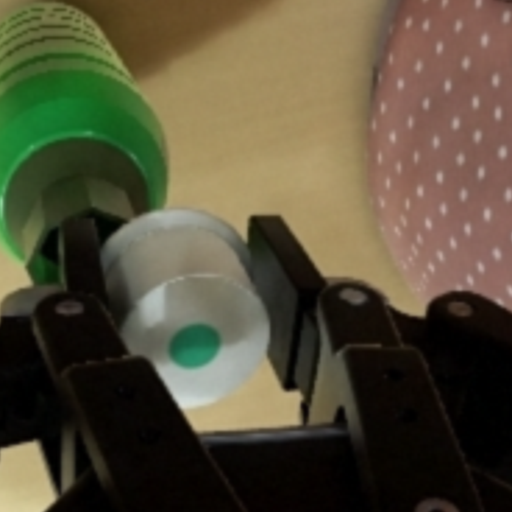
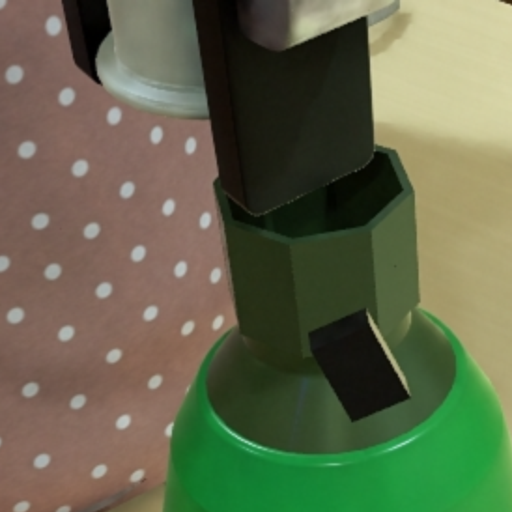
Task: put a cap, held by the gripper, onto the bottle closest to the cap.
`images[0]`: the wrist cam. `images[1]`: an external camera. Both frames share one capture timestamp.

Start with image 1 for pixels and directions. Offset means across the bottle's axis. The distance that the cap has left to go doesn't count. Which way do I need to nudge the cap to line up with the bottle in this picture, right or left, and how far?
Left, 15.8 mm
